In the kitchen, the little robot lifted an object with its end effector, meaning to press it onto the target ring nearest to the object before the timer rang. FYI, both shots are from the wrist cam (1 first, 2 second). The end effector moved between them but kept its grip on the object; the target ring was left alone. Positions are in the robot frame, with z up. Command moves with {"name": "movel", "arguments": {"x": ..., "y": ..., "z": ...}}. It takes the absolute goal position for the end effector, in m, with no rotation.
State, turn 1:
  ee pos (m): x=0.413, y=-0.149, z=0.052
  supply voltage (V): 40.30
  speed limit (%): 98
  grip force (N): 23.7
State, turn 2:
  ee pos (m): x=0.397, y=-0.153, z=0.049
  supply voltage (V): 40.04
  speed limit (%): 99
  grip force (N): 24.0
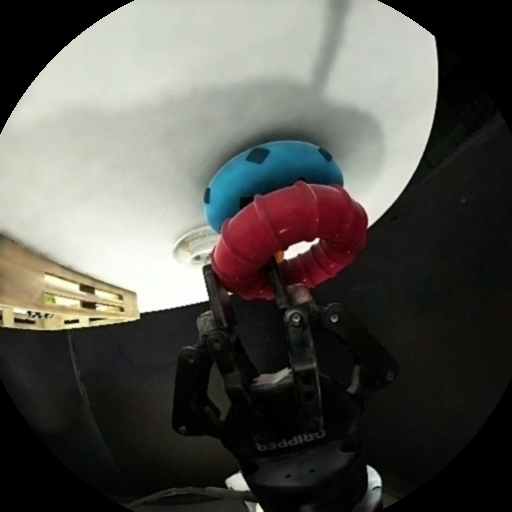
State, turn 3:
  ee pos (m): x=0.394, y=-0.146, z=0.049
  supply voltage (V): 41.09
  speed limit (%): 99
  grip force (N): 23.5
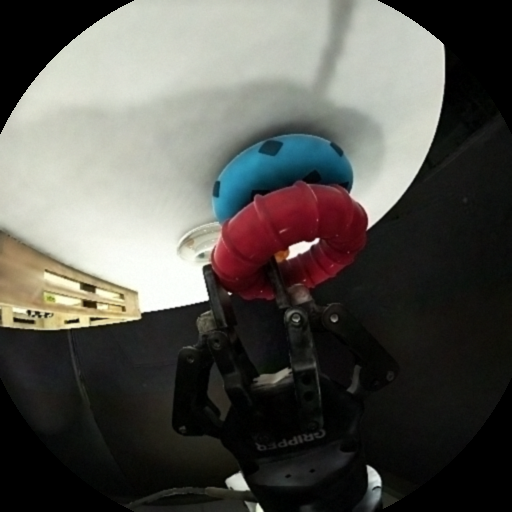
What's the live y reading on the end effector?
-0.146 m

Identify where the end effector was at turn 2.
x=0.397, y=-0.153, z=0.049
